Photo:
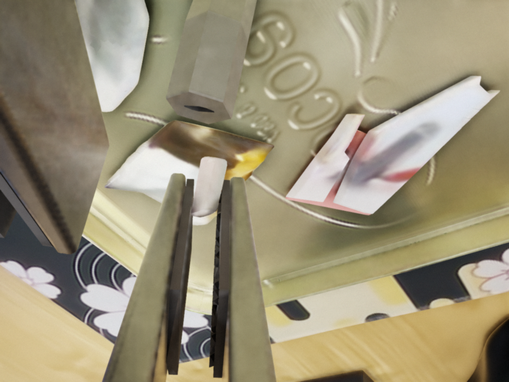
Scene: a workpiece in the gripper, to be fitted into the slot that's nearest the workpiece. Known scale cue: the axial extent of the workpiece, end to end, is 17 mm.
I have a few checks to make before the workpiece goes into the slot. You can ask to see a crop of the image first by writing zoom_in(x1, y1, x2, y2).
zoom_in(120, 70, 300, 250)
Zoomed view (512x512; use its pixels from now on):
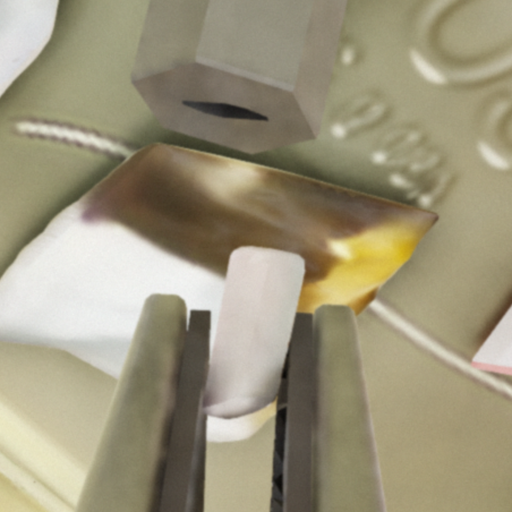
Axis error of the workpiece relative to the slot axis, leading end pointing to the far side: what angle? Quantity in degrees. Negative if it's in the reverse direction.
-3.5
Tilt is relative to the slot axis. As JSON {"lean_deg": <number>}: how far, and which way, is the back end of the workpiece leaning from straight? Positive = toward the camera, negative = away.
{"lean_deg": -3.5}
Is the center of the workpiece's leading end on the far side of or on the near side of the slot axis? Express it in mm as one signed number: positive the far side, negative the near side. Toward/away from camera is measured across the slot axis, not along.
2.9
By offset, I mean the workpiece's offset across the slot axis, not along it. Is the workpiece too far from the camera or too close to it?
Too far from the camera, by 2.9 mm.
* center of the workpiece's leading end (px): (270, 248)
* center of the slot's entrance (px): (225, 110)
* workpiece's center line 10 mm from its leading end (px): (249, 348)
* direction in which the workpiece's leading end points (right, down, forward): [0.18, -0.95, 0.25]
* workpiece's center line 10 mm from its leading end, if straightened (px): (249, 347)
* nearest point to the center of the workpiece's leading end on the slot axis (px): (199, 220)
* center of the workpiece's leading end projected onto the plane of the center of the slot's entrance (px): (294, 140)
